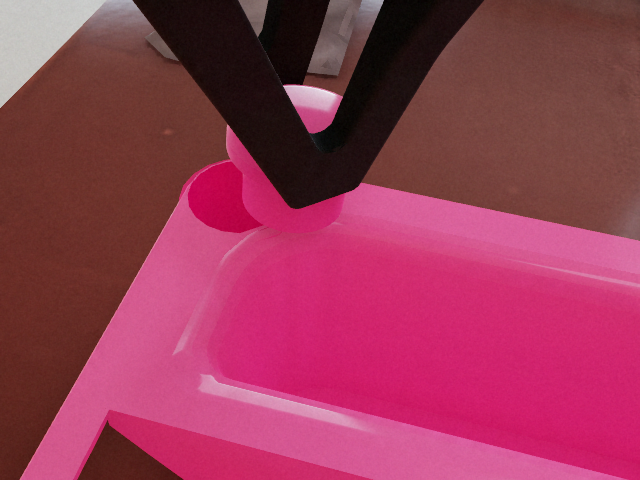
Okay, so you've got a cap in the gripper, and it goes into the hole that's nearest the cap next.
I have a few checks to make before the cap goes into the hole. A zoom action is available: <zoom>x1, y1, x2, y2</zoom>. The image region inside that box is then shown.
<zoom>80, 10, 430, 360</zoom>
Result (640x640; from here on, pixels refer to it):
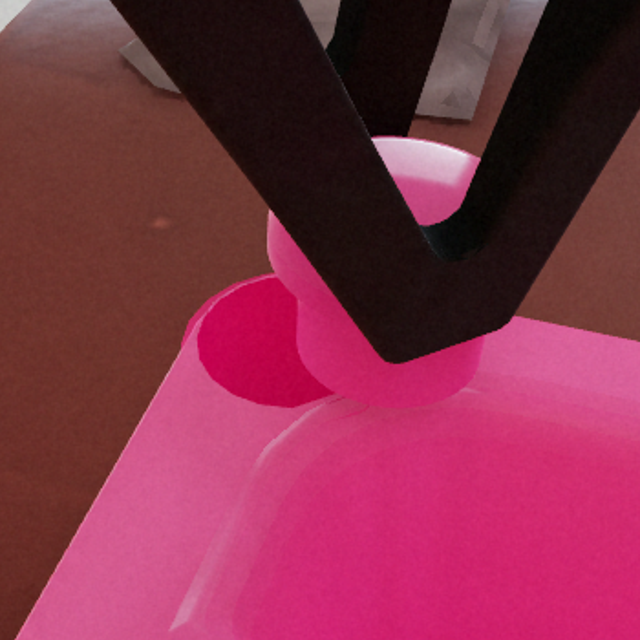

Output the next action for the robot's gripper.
Tilt the cap's back end 4 degrees left and 2 degrees to the near side, pivoting on its lower end. Shift the cap 0.011 m left and 0.006 m to the far side. Then slide it straight in.
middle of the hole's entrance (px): [294, 338]
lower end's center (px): [389, 343]
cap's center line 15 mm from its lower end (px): [401, 242]
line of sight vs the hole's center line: 47 degrees

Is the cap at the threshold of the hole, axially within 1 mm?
no
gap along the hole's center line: 0.005 m
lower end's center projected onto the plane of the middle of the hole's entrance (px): [388, 372]
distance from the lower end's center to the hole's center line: 0.013 m
